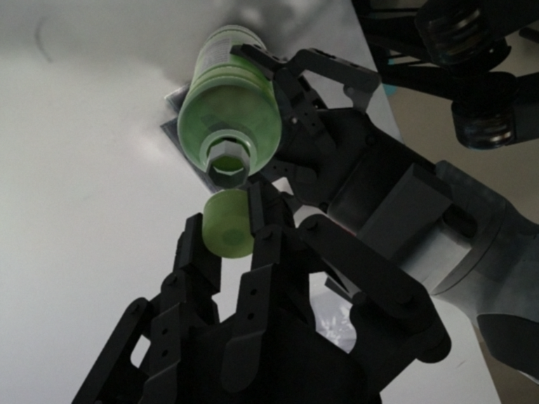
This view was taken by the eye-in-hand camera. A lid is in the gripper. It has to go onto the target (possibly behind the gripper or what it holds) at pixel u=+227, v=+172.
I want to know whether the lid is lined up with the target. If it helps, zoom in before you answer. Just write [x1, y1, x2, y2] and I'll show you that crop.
[170, 150, 300, 280]
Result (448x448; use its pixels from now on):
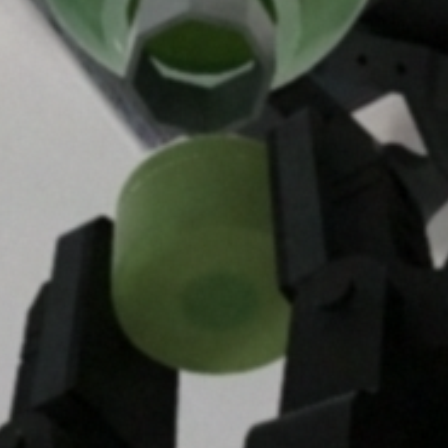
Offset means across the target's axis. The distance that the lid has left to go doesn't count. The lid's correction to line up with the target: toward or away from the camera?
Toward
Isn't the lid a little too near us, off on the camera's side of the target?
No
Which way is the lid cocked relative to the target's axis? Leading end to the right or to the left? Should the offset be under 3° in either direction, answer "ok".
ok
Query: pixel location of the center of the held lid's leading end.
(218, 219)
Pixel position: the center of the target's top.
(199, 78)
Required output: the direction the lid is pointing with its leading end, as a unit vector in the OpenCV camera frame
[-0.08, -0.59, 0.80]
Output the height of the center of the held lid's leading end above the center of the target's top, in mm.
27 mm
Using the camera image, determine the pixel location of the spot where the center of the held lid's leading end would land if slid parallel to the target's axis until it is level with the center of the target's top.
(221, 117)
